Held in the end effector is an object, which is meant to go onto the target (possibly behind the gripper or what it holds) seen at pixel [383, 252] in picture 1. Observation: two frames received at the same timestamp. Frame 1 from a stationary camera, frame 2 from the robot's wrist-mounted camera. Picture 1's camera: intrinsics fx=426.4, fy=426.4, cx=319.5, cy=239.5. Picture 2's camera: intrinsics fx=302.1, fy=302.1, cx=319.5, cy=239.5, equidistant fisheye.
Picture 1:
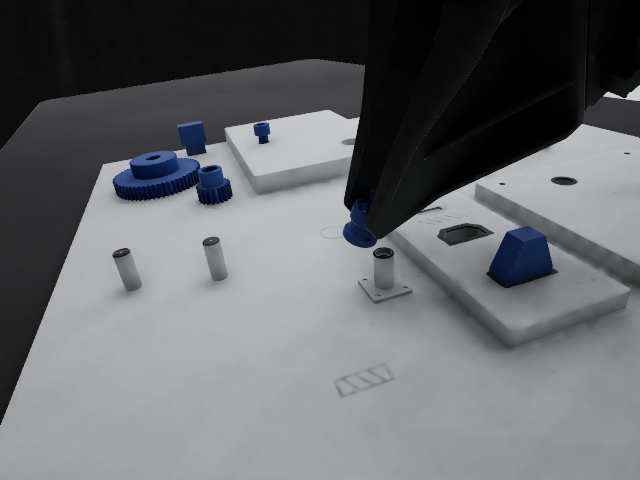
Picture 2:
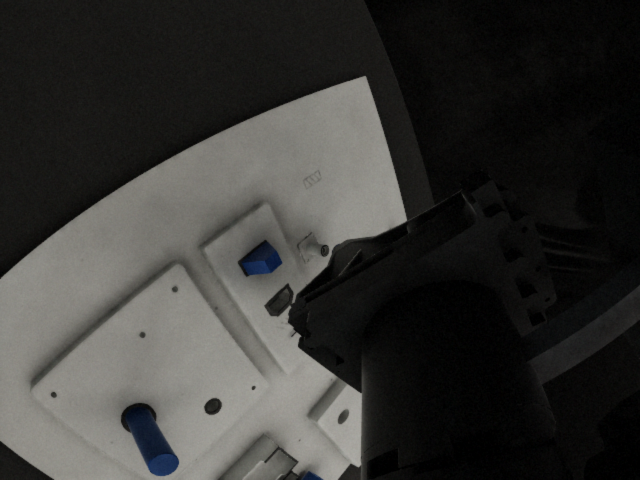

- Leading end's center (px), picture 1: [359, 237]
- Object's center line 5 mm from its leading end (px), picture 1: [363, 227]
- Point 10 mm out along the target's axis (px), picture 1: [382, 230]
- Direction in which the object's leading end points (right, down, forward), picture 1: [-0.24, 0.79, 0.57]
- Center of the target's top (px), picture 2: [325, 250]
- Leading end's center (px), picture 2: [340, 253]
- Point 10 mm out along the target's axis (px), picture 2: [336, 252]
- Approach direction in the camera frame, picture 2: [-0.72, -0.09, 0.69]
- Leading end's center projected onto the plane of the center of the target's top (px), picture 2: [334, 252]
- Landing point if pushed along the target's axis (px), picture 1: [360, 249]
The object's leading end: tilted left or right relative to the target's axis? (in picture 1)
Left
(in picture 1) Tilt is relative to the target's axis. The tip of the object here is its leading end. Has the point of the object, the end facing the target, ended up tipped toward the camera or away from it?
Away from it
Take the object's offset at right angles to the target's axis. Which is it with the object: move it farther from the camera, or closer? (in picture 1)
Move it closer to the camera, 3 mm.
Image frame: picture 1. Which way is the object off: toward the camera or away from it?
Away from the camera, 3 mm.
